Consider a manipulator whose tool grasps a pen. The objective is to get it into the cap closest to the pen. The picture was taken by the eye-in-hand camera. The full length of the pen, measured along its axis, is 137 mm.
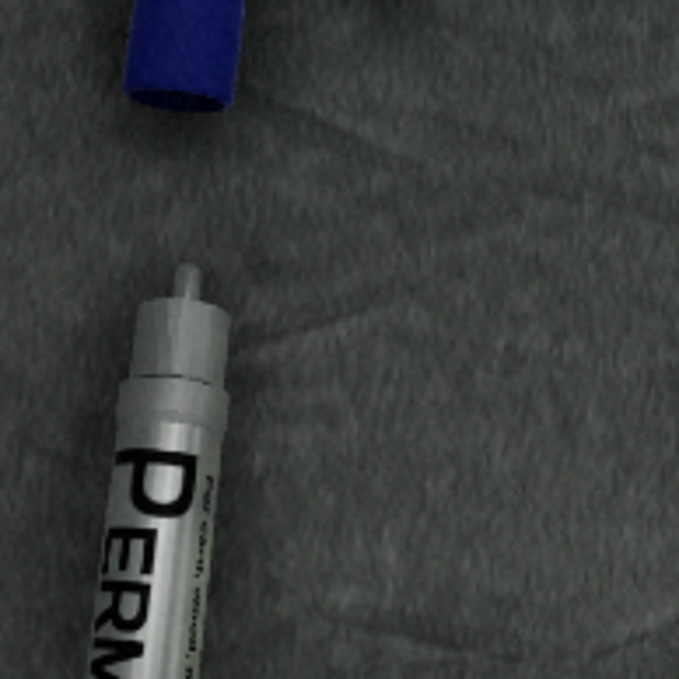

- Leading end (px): [189, 263]
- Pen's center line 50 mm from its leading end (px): [150, 609]
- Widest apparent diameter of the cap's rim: 97 px
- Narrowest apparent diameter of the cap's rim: 20 px
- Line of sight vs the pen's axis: 69°
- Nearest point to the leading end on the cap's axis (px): [156, 260]
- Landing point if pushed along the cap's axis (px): [208, 103]
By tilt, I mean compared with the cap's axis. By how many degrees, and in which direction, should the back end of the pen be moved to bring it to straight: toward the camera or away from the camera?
16°, away from the camera
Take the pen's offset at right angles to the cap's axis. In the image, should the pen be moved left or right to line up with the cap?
Left
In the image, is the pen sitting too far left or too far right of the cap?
Right
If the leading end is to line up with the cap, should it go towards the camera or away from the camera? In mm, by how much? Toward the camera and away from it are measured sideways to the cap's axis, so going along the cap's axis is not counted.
Can't tell exactly from this view: probably between 6 mm towards and 5 mm away. I'd look again from closer, or from another side.
